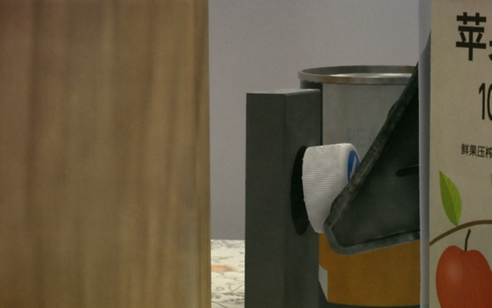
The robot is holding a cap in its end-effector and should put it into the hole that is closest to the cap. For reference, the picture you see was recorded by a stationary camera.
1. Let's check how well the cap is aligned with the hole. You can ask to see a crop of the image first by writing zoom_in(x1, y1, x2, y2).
zoom_in(220, 100, 410, 290)
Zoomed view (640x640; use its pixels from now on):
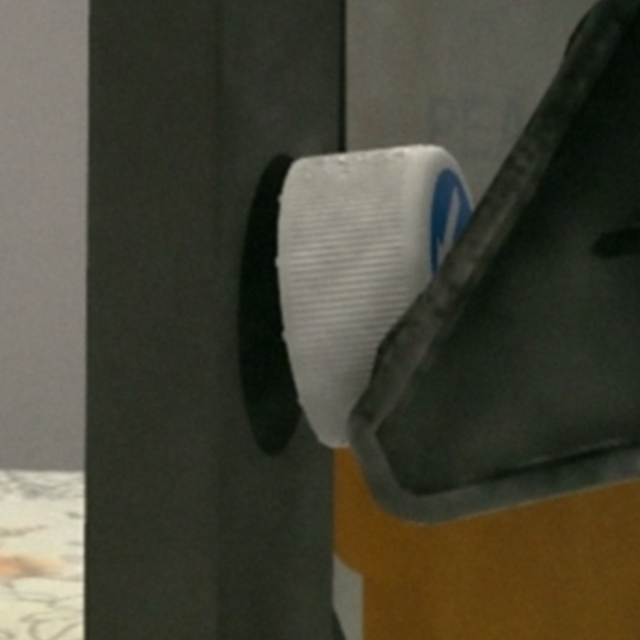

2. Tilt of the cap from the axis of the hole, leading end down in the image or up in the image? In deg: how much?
down, 8°

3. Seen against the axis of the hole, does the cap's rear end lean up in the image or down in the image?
up

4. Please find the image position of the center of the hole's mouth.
x=278, y=304

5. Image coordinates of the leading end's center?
x=315, y=303

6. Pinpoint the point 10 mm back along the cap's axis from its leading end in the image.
x=408, y=292

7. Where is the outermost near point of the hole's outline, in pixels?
x=238, y=303

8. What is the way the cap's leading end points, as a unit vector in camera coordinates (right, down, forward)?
[-0.95, 0.11, 0.28]

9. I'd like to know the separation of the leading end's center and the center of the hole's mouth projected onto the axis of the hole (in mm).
4.0 mm

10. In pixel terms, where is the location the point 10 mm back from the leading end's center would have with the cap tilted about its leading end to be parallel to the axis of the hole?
x=408, y=306

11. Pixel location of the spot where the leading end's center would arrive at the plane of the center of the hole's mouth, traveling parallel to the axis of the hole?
x=277, y=301
